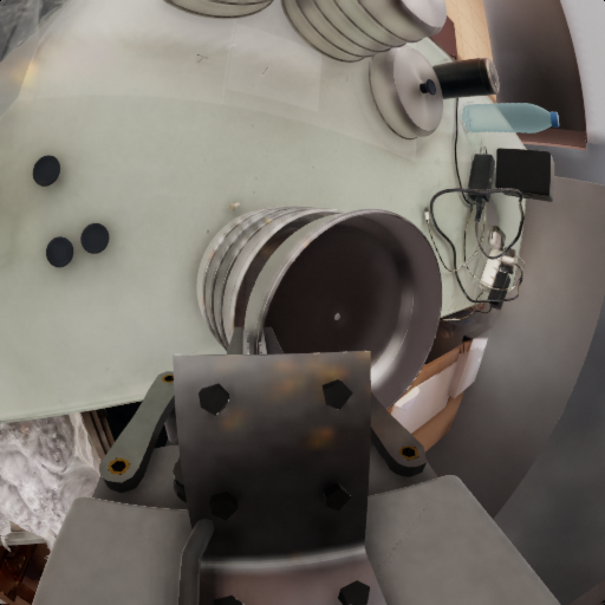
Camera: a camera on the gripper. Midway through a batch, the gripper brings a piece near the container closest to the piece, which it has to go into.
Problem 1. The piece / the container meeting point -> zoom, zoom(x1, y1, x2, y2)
zoom(150, 140, 460, 450)
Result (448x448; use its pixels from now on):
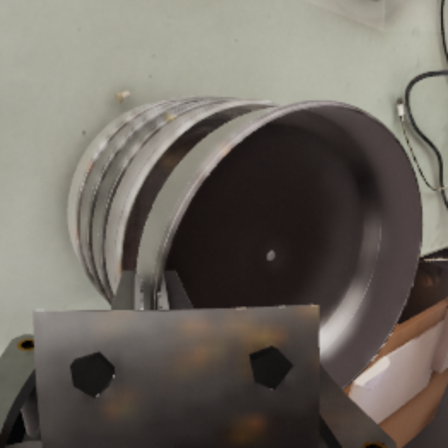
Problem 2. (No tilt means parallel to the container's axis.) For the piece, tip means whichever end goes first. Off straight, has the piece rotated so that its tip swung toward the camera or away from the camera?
Away from the camera
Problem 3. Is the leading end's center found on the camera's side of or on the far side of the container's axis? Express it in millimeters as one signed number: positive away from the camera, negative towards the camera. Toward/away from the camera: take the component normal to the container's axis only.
-2
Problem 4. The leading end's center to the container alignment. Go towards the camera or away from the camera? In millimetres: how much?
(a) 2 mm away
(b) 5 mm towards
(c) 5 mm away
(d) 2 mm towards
a
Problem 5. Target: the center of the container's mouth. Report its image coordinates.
[250, 244]
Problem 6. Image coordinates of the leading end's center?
[269, 254]
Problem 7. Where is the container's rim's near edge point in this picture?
[137, 191]
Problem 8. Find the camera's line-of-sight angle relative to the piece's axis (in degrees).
40°
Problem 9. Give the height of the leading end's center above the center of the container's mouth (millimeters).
18 mm
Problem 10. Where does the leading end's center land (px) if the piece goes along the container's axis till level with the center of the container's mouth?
[246, 244]
